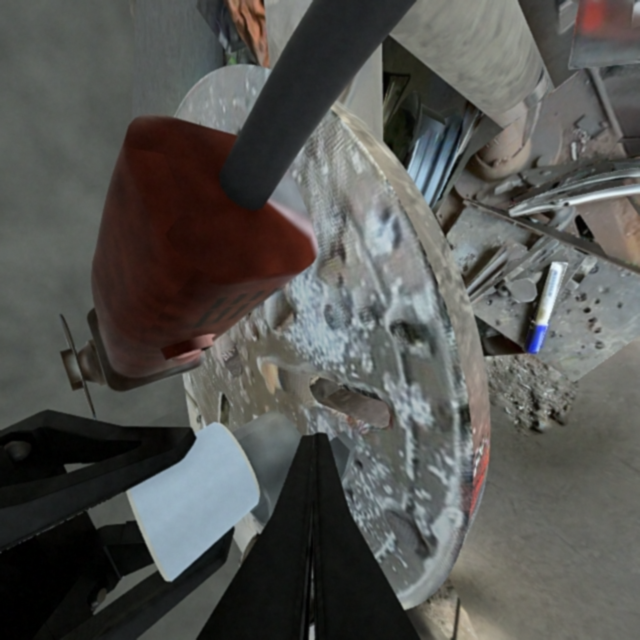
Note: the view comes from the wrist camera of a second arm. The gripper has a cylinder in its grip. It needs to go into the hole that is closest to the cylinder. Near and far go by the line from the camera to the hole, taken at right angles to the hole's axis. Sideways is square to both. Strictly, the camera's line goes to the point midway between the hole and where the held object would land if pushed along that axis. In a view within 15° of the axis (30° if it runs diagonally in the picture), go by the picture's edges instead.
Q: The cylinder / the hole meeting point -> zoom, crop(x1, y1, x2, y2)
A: crop(30, 330, 280, 580)
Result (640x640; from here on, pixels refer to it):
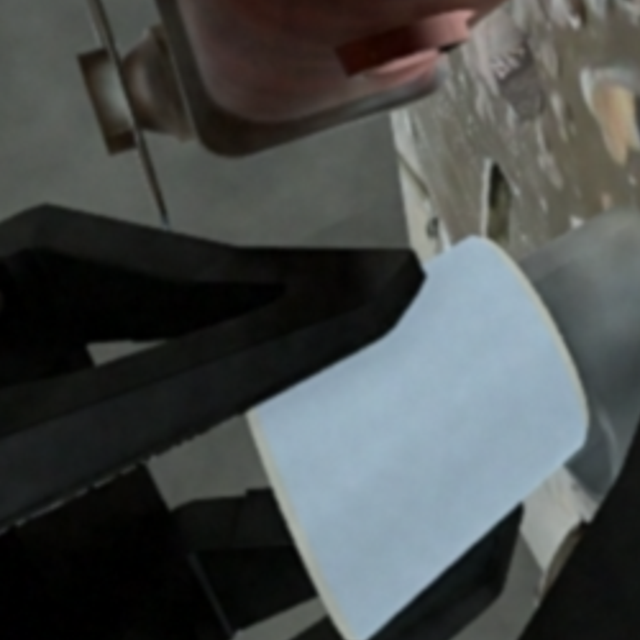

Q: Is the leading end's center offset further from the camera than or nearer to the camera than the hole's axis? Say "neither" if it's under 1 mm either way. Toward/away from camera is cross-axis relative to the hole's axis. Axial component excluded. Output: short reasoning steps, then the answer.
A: Leading end at (530, 332), hole at (551, 386)
Gap along the axis ≈ 1.6 mm
Pushed straight in, it lands at (539, 325)
Its miss has a component of 16.6 px nearer to the camera
Scale that way ≈ 1.69 px/mm
Offset = 16.6 / 1.69 = 9.8 mm
Answer: Nearer

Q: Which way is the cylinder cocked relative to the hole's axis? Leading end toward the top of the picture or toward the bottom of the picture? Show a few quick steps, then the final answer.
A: Leading end at (530, 332)
30 mm back along its center line: (313, 490)
If it were straight, that would be at (308, 478)
The difference has a component of 13.1 px toward the bottom of the picture
At about 8.56 px/mm, that's 13.1 / 8.56 = 1.5 mm
Its back end leans asin(1.5 / 30) = 3° that way, so its leading end points toward the top of the picture
Answer: Up

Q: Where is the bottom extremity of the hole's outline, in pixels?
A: (603, 496)

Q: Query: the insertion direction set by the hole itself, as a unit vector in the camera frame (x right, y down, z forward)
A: [0.72, -0.26, 0.64]

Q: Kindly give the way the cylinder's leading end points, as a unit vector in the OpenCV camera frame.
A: [0.70, -0.32, 0.64]

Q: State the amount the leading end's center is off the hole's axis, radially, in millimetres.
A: 13.0
